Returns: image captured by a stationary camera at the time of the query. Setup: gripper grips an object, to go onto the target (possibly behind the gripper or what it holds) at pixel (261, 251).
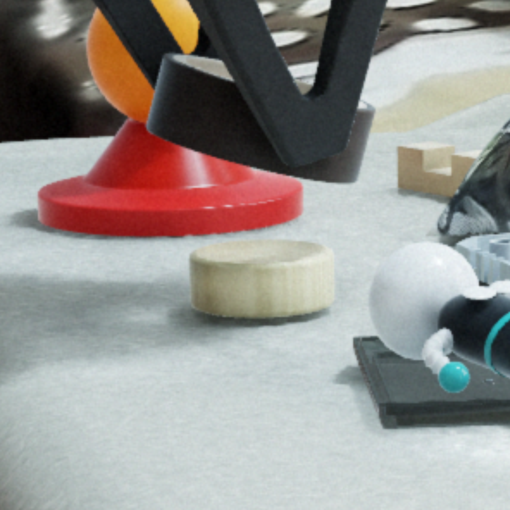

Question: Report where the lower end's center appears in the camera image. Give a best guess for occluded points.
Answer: [251, 154]
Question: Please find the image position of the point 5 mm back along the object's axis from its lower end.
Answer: [257, 132]
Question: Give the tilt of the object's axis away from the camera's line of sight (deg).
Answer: 83 deg
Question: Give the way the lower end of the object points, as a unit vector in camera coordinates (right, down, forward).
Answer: [-0.25, 0.96, 0.13]
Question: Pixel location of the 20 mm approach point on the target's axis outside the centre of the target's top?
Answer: [259, 162]
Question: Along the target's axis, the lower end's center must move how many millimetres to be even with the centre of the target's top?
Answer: 20.4 mm
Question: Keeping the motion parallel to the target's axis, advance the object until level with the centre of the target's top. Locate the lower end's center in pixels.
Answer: [253, 244]
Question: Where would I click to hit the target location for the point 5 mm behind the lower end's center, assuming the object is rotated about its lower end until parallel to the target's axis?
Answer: [251, 132]
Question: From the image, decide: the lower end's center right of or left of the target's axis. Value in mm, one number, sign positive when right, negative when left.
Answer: -1.6
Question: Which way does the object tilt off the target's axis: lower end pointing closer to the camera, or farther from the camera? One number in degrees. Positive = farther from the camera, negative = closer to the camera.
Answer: -1
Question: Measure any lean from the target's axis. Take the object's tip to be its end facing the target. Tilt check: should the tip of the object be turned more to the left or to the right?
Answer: right
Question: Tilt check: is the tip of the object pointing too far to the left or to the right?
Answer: left
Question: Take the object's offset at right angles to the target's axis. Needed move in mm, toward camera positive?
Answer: 8.7 mm
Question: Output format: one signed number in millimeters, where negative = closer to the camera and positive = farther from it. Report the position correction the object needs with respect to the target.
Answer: -8.7
